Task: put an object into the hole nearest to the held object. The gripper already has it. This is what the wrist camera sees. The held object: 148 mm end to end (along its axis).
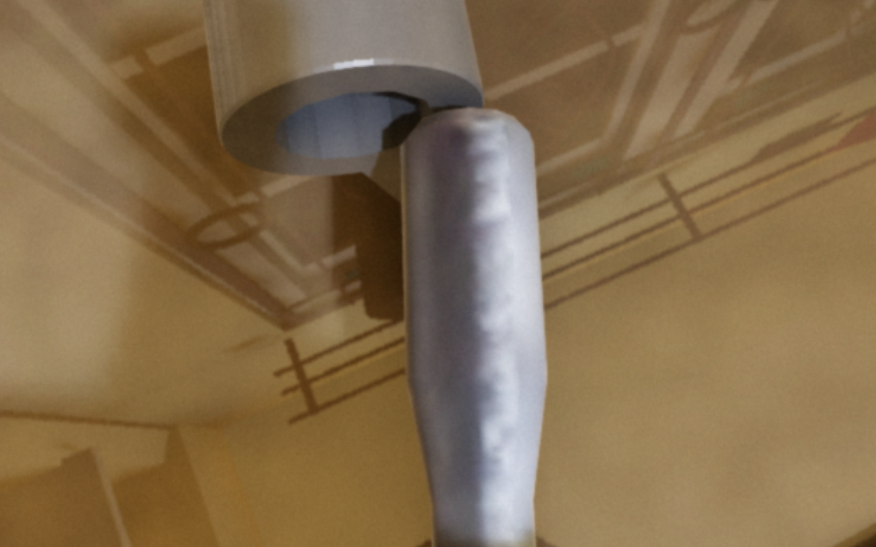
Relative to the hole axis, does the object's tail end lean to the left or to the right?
Left
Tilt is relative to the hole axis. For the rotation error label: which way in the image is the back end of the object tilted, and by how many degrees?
Left, 8°
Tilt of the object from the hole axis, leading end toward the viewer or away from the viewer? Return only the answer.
Toward
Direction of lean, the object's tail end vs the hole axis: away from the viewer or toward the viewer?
Away
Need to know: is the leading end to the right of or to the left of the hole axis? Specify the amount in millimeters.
14.2 mm right
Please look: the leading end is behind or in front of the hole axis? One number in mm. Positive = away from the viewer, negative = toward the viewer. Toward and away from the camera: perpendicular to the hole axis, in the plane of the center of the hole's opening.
-2.8
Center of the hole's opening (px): (355, 127)
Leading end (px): (465, 125)
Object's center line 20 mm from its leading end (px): (473, 280)
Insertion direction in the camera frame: [-0.18, -0.95, 0.25]
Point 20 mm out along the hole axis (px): (379, 273)
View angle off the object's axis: 70 deg
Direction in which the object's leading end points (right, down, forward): [-0.04, -0.98, 0.21]
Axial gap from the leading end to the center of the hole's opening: 3.6 mm
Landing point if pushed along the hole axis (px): (460, 99)
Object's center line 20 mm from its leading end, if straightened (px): (496, 276)
